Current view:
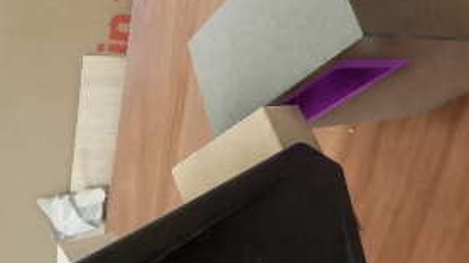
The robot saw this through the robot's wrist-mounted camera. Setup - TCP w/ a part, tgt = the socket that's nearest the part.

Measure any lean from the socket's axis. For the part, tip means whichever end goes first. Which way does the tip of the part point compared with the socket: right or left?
Left

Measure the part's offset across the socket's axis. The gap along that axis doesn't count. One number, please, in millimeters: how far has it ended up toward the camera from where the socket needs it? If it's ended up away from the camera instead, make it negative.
+4.5 mm

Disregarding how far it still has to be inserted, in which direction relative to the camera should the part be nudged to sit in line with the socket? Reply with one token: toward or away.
away

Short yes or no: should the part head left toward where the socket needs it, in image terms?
No

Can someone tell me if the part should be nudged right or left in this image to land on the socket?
It should be nudged right.

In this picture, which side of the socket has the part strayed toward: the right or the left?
It has strayed toward the left.

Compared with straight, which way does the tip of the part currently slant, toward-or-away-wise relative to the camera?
Toward the camera
